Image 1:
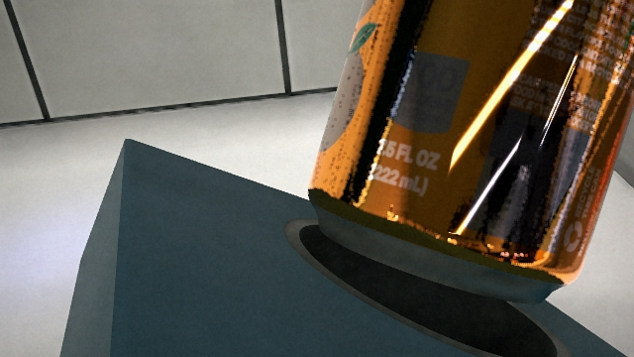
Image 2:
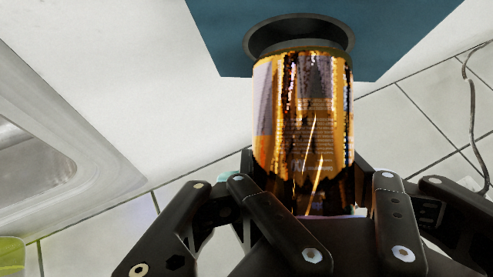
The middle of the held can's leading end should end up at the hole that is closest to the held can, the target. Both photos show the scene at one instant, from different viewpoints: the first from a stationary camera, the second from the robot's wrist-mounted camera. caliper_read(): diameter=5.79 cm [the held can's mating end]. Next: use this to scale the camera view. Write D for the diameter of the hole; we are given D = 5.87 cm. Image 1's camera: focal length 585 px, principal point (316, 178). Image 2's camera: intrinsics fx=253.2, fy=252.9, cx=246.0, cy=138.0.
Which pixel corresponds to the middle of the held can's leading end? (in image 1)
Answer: (426, 262)
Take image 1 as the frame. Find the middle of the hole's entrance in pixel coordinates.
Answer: (424, 283)
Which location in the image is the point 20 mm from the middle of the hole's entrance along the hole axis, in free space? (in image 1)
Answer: (462, 200)
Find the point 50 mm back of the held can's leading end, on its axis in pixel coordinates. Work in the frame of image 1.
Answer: (496, 36)
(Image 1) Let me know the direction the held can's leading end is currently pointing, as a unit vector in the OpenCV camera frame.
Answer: [-0.29, 0.96, 0.04]
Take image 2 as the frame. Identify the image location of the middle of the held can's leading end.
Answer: (300, 54)
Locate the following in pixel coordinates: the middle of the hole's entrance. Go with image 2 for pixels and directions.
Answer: (296, 48)
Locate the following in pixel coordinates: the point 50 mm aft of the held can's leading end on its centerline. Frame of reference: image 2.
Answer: (301, 138)
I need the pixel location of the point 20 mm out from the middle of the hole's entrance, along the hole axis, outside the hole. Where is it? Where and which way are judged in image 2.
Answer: (294, 79)
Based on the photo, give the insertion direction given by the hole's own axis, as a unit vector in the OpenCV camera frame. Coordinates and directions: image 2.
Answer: [0.07, -0.99, 0.15]
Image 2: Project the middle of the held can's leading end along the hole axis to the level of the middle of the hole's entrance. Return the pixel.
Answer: (300, 47)
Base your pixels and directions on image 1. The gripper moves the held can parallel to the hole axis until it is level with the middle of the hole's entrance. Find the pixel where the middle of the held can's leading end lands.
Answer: (417, 283)
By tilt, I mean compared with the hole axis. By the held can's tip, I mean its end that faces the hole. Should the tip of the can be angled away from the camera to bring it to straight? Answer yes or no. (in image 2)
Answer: yes
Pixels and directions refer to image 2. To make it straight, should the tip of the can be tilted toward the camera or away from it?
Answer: The tip should be tilted 8° away from the camera.
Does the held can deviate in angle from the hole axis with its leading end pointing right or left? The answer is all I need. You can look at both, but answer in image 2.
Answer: left
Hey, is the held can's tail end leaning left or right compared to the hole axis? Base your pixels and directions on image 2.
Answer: right
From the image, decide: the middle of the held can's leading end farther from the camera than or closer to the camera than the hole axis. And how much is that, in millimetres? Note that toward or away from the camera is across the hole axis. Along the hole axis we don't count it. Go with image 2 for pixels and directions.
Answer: closer, 1 mm
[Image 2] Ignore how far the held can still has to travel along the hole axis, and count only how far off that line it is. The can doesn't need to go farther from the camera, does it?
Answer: Yes, it does.
